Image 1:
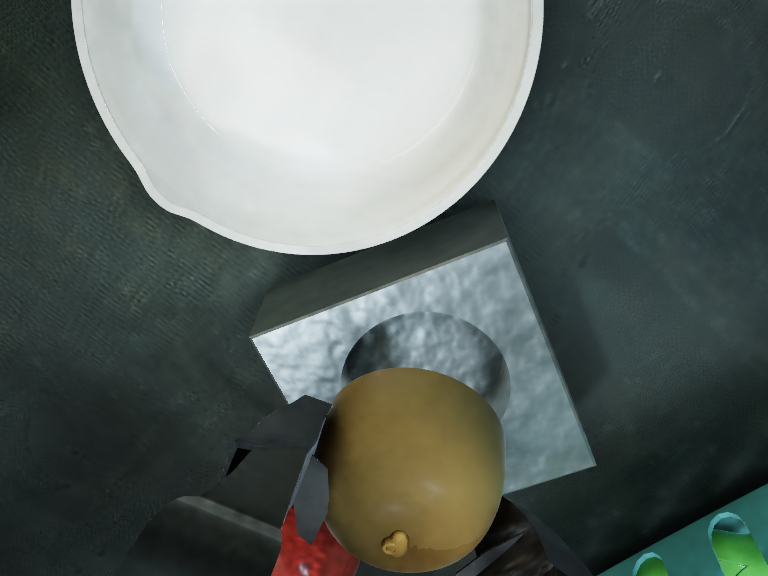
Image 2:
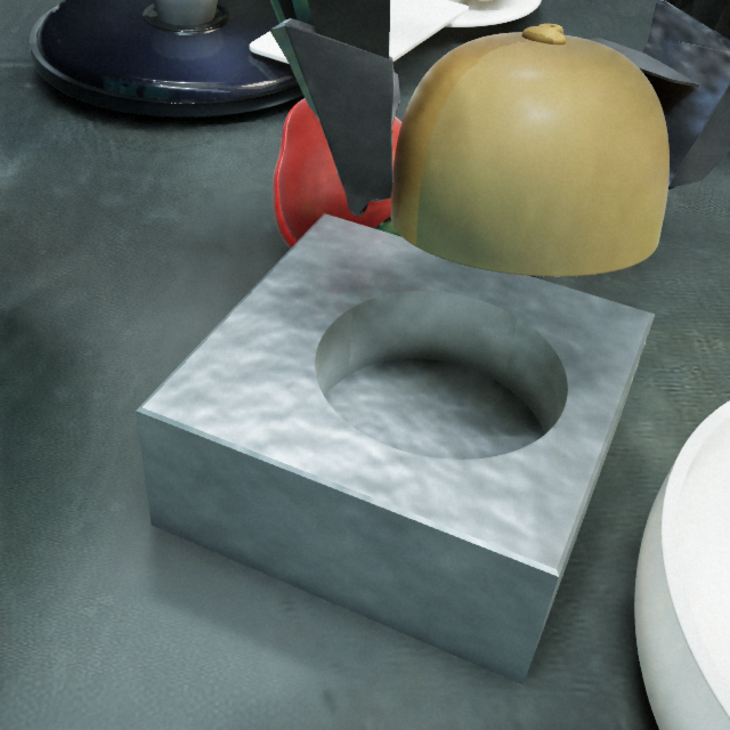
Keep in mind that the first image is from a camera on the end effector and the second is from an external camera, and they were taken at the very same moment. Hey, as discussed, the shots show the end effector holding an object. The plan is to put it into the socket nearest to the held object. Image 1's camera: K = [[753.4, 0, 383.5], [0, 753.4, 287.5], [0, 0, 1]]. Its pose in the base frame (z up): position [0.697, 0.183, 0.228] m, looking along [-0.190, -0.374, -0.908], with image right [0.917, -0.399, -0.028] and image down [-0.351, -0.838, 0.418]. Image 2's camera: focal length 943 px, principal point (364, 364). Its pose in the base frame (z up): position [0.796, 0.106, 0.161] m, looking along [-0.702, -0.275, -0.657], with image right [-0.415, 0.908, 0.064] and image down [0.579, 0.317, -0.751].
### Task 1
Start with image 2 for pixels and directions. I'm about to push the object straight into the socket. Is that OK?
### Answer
Not yet. Swing the object's back end 4° right and 11° towards the camera, pivoting on its leading end. Shift the object 10 mm left and 3 mm away from the camera. Then slide it straight in.
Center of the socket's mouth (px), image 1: (423, 389)
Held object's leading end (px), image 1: (411, 436)
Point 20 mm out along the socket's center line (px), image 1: (425, 428)
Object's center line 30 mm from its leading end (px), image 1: (397, 535)
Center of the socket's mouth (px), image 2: (442, 366)
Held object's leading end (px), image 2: (522, 226)
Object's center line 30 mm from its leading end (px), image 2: (544, 49)
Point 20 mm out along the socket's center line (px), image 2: (454, 288)
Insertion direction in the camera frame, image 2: [-0.06, 0.75, 0.66]
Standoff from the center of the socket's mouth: 38 mm
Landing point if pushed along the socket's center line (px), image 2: (490, 384)
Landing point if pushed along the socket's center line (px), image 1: (411, 360)

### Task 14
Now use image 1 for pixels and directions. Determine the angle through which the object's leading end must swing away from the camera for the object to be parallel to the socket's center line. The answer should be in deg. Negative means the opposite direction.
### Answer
10

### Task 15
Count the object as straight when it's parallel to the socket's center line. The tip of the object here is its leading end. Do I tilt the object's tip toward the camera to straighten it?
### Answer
No.

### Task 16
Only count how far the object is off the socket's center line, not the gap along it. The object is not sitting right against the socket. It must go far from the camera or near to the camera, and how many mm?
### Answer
Far from the camera, by 10 mm.
